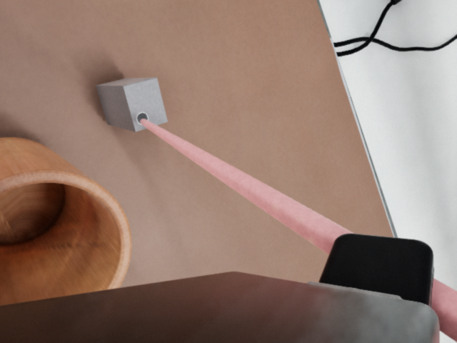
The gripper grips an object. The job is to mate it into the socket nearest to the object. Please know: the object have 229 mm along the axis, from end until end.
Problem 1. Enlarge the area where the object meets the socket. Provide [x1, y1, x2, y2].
[90, 80, 190, 180]
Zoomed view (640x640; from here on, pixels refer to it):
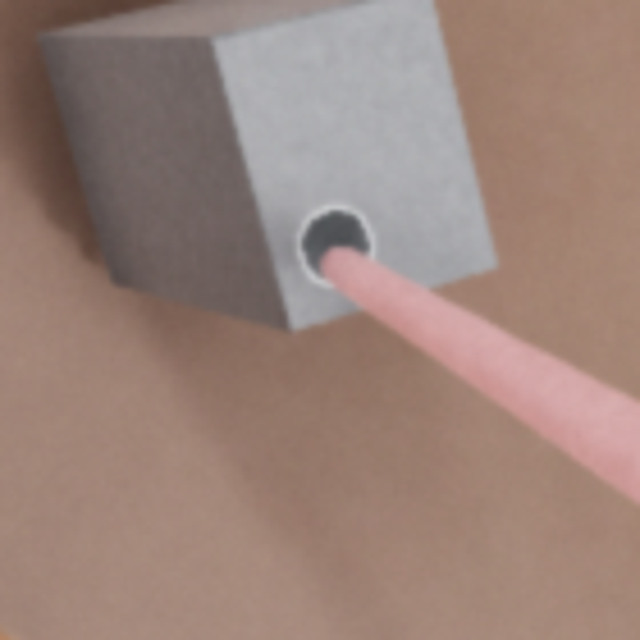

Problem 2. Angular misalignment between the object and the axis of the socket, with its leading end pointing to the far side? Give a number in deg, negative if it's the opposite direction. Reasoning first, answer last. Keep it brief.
Leading end at [334, 262]
50 mm back along its center line: [510, 371]
If it were straight, that would be at [557, 307]
The difference has a component of 32.8 px to the near side
At about 10.52 px/mm, that's 32.8 / 10.52 = 3.1 mm
Its rear end leans asin(3.1 / 50) = 4° that way, so its leading end points to the far side
=> +4

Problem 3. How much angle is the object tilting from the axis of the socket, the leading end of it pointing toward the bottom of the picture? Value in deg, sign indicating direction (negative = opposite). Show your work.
Leading end at [334, 262]
50 mm back along its center line: [510, 371]
If it were straight, that would be at [557, 307]
The difference has a component of 71.6 px toward the bottom of the picture
At about 11.69 px/mm, that's 71.6 / 11.69 = 6.1 mm
Its rear end leans asin(6.1 / 50) = 7° that way, so its leading end points toward the top of the picture
=> -7
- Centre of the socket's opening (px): [336, 246]
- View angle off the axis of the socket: 22 degrees
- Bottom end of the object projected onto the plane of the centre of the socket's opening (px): [331, 262]
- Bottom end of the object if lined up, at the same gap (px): [339, 247]
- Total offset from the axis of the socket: 1.7 mm
